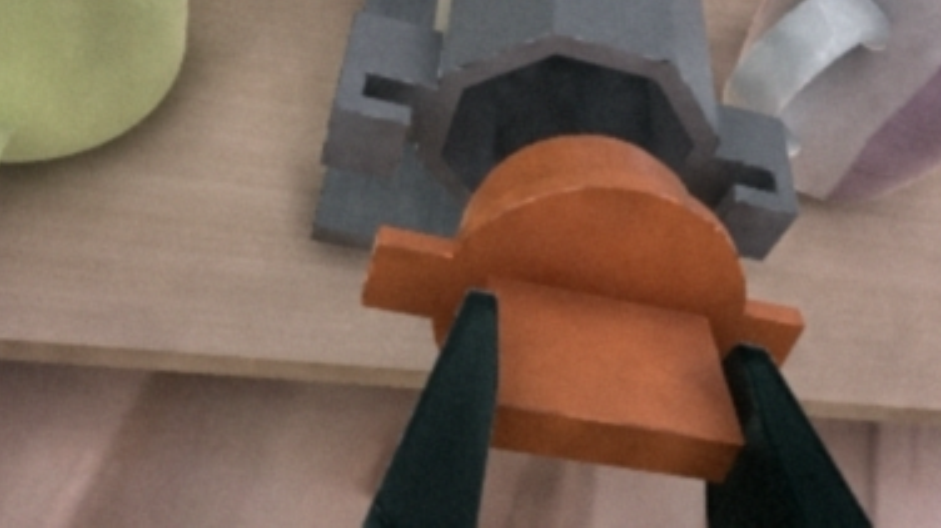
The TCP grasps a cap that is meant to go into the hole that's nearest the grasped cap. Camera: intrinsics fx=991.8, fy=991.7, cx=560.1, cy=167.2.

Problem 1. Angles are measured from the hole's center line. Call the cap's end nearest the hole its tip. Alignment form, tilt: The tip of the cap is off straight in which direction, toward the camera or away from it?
The tip is off straight by 14.3° away from the camera.
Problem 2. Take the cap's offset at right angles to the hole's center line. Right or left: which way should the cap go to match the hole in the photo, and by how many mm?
Left, 1.8 mm
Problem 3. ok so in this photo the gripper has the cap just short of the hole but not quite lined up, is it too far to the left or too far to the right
too far to the right
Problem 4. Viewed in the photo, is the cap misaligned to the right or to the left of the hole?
Right
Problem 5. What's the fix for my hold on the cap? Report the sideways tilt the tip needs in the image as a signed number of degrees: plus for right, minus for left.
5.5°
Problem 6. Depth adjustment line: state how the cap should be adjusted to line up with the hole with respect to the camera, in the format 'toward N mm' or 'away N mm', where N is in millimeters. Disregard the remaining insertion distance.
toward 4.8 mm
